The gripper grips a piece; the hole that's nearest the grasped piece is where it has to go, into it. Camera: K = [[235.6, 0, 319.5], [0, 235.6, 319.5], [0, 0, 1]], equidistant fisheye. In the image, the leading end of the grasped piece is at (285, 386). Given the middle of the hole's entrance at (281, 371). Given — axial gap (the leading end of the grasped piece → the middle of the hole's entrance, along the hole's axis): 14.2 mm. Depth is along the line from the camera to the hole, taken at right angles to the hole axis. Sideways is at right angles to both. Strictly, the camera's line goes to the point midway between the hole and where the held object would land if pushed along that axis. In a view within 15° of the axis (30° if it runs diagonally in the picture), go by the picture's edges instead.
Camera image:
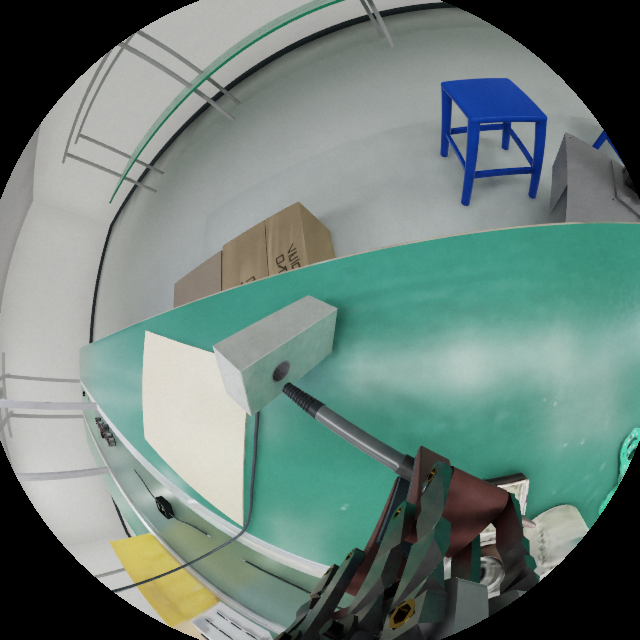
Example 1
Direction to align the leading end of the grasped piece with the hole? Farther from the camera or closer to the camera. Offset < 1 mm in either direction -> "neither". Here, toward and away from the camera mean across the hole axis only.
Farther

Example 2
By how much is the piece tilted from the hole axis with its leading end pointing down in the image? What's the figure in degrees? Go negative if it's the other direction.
-1

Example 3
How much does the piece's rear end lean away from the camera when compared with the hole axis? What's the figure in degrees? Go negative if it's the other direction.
-1

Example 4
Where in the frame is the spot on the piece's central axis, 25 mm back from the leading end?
(313, 406)

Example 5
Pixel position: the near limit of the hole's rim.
(276, 367)

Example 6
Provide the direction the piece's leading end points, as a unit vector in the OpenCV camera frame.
[-0.77, -0.40, 0.49]

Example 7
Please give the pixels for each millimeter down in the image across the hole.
1.3

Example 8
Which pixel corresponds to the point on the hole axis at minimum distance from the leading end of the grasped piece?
(294, 381)

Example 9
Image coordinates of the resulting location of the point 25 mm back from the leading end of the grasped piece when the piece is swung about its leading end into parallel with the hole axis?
(313, 406)

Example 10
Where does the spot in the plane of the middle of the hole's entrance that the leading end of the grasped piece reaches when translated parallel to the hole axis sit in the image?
(271, 376)
